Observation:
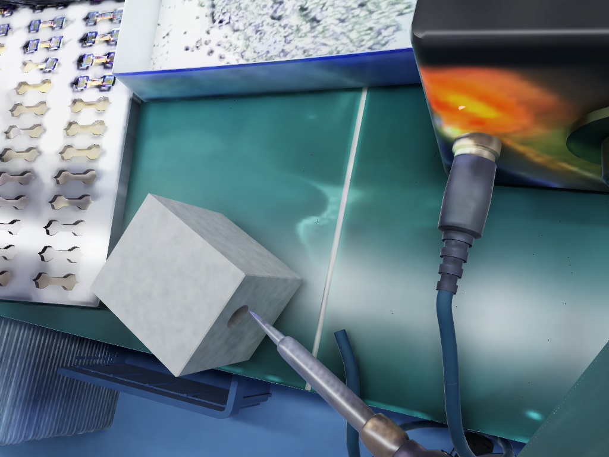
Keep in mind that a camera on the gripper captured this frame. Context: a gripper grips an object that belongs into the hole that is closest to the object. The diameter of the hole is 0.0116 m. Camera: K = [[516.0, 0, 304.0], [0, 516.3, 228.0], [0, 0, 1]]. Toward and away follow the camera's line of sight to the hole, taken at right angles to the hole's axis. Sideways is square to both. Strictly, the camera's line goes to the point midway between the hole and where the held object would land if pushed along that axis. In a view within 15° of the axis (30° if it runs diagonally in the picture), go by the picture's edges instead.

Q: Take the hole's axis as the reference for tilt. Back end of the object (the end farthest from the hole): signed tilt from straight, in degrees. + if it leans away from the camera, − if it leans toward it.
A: -12.3°

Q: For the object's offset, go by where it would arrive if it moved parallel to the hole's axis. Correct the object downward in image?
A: Yes

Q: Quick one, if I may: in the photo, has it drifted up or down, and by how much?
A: Up, 4.7 mm

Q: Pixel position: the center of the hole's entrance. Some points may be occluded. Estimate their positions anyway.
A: (237,316)

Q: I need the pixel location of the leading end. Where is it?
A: (249,310)

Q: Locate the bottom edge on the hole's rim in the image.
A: (228,327)

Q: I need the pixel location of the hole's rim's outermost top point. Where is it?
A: (247,305)

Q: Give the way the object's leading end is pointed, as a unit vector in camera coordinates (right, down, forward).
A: [-0.67, -0.48, 0.57]

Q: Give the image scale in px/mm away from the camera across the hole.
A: 0.9

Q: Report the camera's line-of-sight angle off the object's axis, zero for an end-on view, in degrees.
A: 56.4°

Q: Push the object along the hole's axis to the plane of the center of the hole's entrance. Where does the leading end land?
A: (245,307)

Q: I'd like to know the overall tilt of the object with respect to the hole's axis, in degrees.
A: 12.5°
